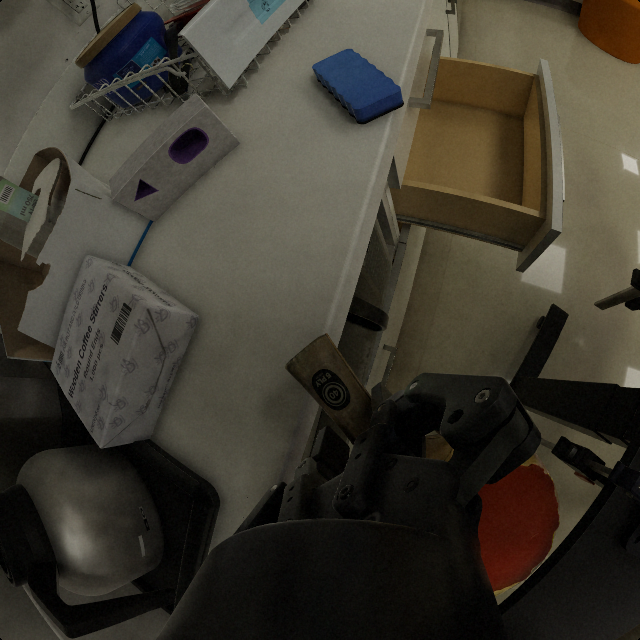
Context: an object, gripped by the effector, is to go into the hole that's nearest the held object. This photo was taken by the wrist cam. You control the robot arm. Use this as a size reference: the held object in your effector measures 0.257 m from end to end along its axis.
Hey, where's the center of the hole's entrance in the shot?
(188, 146)
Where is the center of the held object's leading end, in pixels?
(305, 349)
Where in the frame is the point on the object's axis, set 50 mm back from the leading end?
(354, 414)
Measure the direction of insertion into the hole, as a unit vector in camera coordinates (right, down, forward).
[-0.51, -0.80, 0.30]
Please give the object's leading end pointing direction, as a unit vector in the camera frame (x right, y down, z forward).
[-0.60, -0.78, 0.16]
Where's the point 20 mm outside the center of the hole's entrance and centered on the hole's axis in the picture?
(193, 155)
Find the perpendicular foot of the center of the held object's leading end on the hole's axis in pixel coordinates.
(305, 349)
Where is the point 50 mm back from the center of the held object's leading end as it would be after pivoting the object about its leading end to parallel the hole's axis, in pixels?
(348, 419)
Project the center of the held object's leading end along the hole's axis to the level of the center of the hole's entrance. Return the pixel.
(188, 146)
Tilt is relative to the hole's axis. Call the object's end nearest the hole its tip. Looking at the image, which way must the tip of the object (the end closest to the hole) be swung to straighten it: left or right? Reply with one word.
right
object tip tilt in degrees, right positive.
-6
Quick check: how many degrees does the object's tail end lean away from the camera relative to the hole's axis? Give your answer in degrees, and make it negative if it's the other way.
7
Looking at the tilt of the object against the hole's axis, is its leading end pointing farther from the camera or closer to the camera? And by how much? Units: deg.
closer, 7°
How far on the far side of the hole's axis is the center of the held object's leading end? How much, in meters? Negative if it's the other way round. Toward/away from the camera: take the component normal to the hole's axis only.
-0.0002
